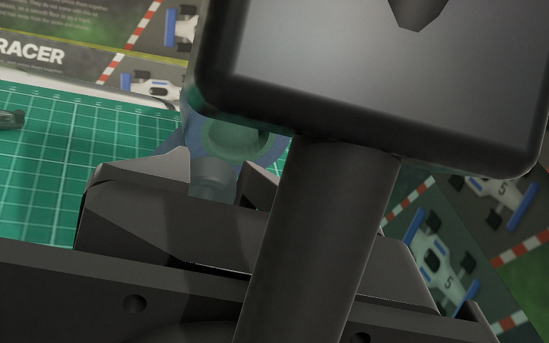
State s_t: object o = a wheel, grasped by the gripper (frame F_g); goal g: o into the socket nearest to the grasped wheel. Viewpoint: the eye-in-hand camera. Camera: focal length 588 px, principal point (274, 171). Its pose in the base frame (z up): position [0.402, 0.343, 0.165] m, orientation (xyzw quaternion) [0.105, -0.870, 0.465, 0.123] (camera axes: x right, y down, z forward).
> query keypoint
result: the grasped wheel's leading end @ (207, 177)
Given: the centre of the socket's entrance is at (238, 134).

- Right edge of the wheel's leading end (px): (236, 174)
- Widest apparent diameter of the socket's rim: 62 px
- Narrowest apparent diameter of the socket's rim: 51 px
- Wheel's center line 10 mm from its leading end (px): (205, 197)
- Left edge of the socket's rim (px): (208, 141)
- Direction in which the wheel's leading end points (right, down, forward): [-0.02, -0.69, 0.73]
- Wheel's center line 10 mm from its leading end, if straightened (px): (210, 195)
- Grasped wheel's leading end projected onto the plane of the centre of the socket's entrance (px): (201, 143)
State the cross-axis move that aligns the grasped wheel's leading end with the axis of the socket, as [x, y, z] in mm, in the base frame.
[-12.6, -3.6, 6.6]
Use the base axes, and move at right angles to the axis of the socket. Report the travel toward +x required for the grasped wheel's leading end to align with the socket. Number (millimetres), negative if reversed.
-12.6
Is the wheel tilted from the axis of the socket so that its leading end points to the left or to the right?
Right
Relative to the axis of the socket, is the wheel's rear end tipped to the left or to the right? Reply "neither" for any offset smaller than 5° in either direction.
Left
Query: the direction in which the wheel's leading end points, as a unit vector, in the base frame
[0.14, -0.98, 0.14]
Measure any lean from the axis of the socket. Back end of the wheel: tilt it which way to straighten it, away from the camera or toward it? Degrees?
Toward the camera, 4°
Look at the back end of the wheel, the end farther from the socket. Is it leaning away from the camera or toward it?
Away
